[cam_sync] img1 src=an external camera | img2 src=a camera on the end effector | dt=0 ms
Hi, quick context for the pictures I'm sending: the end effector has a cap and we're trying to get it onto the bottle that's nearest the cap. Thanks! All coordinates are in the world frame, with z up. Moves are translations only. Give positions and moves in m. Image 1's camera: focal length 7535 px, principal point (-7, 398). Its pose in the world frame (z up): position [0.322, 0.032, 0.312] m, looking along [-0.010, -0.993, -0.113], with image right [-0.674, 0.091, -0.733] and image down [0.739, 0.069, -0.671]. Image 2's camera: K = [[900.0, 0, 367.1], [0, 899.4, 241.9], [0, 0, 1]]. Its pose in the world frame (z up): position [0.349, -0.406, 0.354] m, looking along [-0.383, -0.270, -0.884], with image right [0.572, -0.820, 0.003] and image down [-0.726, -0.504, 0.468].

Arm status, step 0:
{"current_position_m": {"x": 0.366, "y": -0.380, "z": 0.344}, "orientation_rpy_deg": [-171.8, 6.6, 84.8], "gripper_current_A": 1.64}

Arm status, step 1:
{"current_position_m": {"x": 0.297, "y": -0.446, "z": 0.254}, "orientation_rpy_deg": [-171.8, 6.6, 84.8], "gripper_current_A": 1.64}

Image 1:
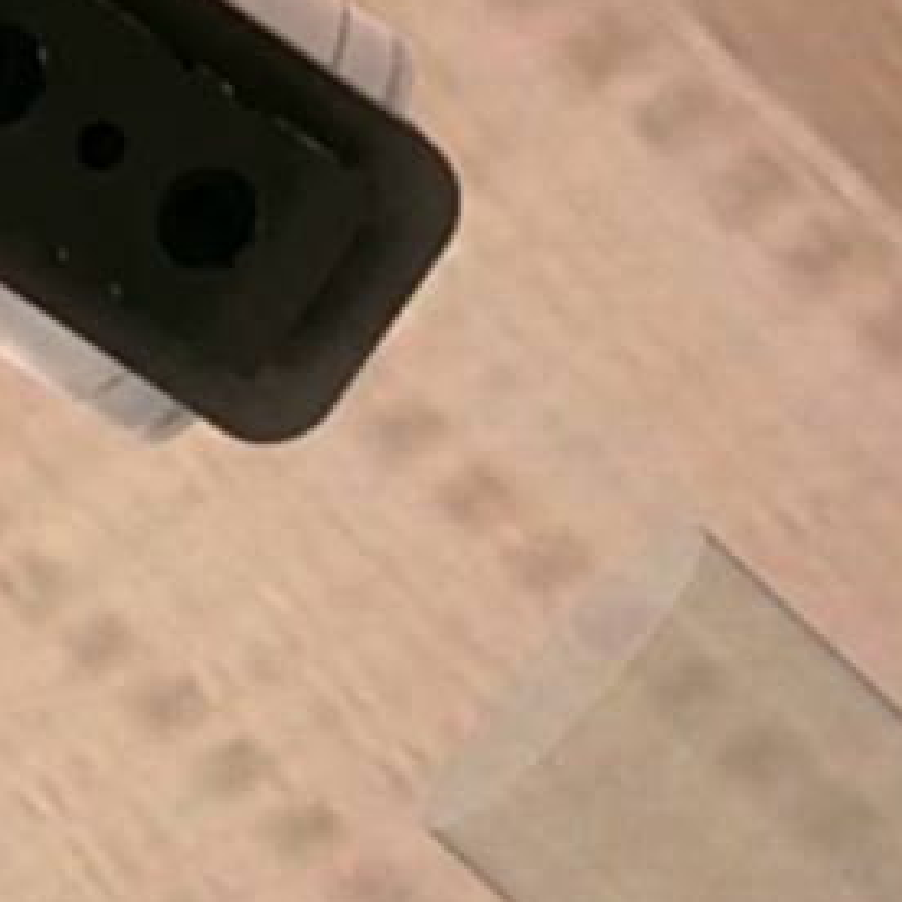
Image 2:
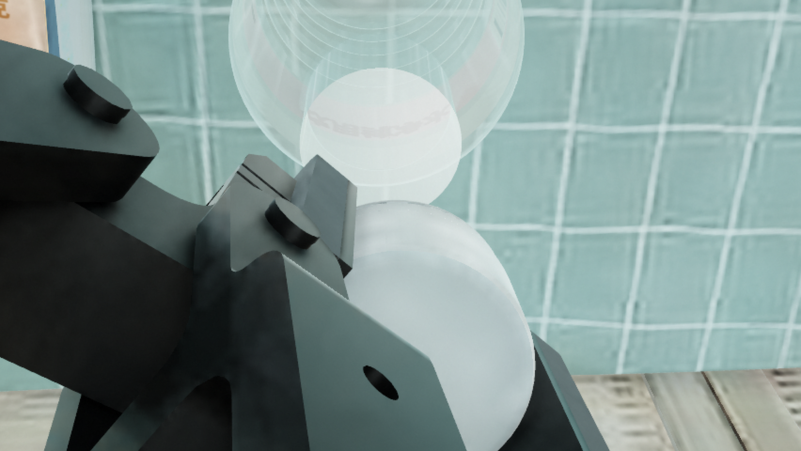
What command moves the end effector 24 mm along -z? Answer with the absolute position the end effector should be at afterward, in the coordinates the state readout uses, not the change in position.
{"x": 0.297, "y": -0.446, "z": 0.230}
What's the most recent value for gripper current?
1.64 A
